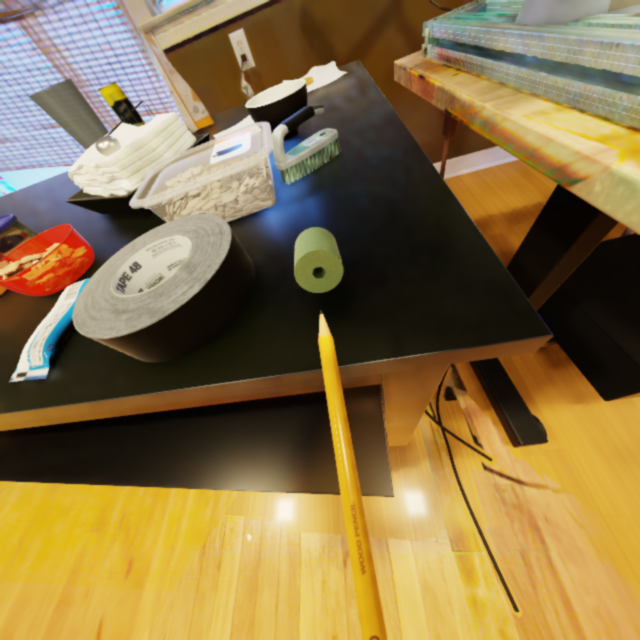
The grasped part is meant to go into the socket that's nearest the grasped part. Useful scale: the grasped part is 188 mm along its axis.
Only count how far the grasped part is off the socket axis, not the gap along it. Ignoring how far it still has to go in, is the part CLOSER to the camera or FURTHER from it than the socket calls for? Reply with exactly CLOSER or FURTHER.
CLOSER
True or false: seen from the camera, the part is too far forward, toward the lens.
True
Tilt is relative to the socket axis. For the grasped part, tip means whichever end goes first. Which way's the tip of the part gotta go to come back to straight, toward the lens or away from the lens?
Away
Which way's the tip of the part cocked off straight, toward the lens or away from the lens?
Toward
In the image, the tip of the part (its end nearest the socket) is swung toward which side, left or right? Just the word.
left
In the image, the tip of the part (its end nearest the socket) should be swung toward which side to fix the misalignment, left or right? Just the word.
right
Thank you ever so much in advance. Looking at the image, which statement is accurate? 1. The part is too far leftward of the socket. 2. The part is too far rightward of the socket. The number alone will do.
1
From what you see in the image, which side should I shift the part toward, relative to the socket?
The right
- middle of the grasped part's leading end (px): (320, 310)
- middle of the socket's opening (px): (319, 272)
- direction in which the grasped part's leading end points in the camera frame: [-0.14, -0.88, 0.46]
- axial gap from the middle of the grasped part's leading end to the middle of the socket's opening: 45.6 mm
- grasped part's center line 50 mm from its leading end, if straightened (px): (330, 392)
